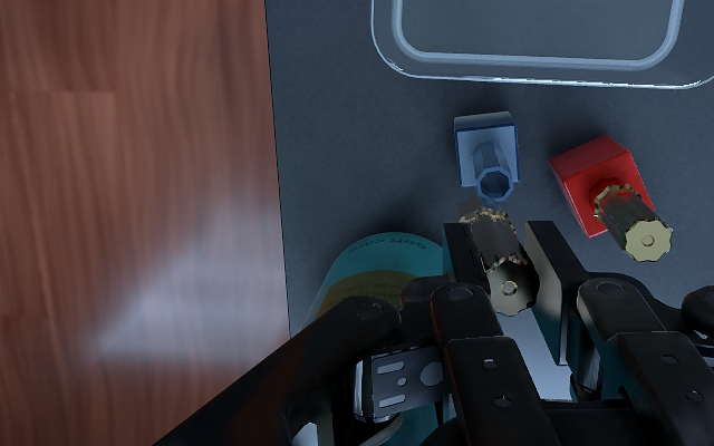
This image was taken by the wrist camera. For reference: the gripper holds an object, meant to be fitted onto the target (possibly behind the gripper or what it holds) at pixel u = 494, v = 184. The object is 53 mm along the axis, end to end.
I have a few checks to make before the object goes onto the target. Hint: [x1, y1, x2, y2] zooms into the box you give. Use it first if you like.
[390, 120, 550, 280]
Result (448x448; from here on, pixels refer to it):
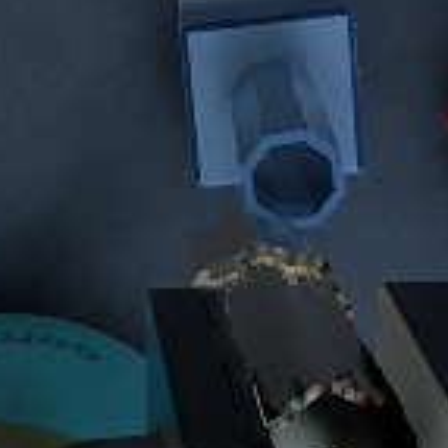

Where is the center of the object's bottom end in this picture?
(243, 278)

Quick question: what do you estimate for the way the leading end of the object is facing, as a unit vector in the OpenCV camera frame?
[0.03, -0.32, 0.95]

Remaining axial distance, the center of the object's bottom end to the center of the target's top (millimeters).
Can't tell exactly from nearly end-on: about 2 to 26 mm. A look from the side would help.

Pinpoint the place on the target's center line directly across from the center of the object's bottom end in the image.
(304, 226)

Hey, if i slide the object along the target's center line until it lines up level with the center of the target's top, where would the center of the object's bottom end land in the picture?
(237, 228)

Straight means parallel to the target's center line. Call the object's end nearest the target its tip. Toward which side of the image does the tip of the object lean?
Left

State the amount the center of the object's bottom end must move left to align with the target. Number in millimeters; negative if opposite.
-8

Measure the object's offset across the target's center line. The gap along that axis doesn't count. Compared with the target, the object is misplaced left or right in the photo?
Left

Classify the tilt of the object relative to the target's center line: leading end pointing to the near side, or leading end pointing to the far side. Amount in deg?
3° to the near side

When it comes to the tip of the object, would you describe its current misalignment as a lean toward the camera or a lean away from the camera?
Toward

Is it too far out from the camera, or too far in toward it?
Too far out from the camera, 5 mm.
